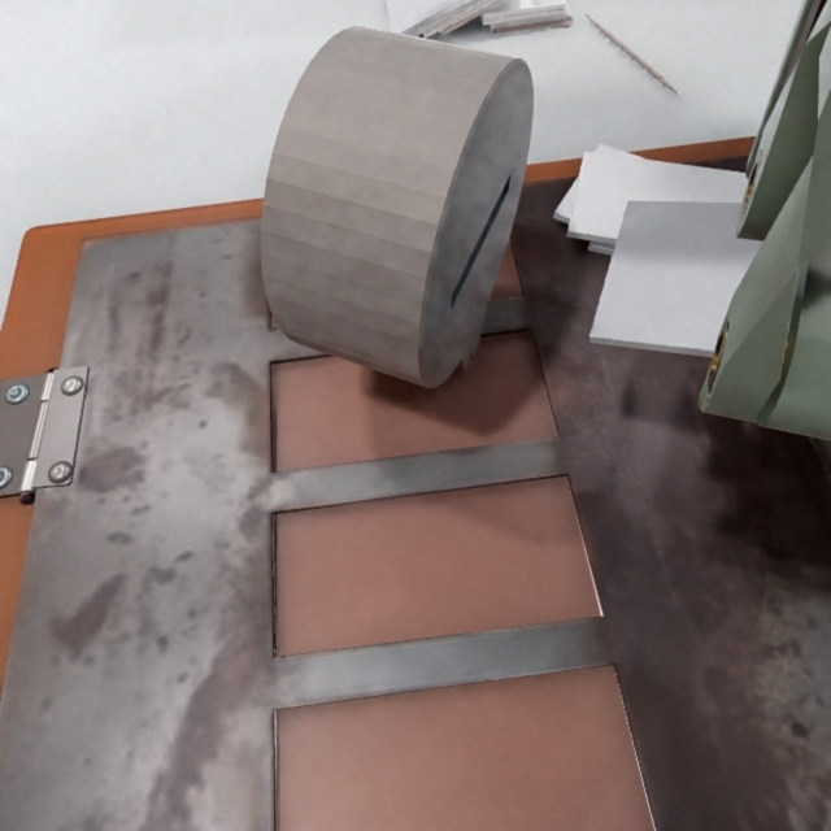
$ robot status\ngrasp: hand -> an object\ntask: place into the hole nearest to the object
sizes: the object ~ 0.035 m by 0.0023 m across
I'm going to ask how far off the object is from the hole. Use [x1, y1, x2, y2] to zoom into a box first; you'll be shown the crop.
[340, 30, 760, 450]
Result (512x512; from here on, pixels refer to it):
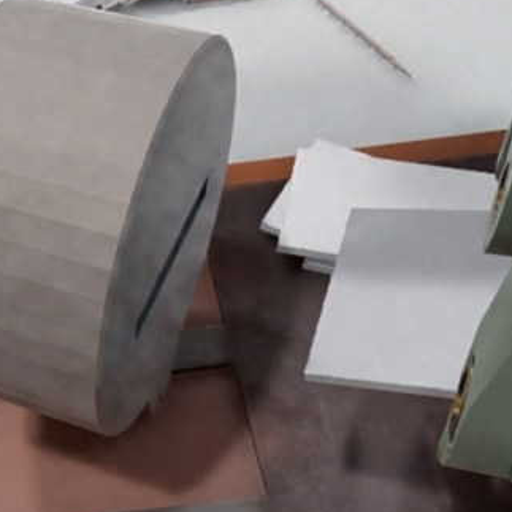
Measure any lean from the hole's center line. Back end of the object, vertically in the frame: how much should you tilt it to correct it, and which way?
11.1°, down
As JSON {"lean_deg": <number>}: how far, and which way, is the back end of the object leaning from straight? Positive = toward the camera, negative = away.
{"lean_deg": 10.0}
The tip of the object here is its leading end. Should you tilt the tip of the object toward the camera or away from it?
toward
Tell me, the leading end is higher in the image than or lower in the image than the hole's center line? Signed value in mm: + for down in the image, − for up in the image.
-1
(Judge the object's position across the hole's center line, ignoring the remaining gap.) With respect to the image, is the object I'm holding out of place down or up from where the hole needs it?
up
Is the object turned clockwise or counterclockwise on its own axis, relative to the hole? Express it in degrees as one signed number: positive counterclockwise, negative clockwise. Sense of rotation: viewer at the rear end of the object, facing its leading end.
5.5
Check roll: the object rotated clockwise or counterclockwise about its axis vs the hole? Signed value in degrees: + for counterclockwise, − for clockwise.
5.5
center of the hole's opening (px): (173, 254)
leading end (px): (329, 290)
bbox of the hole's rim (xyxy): [135, 174, 208, 340]
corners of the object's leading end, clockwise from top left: (350, 207), (351, 216), (305, 380), (304, 372)
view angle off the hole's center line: 78.2°
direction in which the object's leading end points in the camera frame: [-0.89, -0.17, 0.43]
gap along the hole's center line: 28 mm
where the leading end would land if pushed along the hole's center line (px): (173, 248)
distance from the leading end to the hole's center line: 2 mm
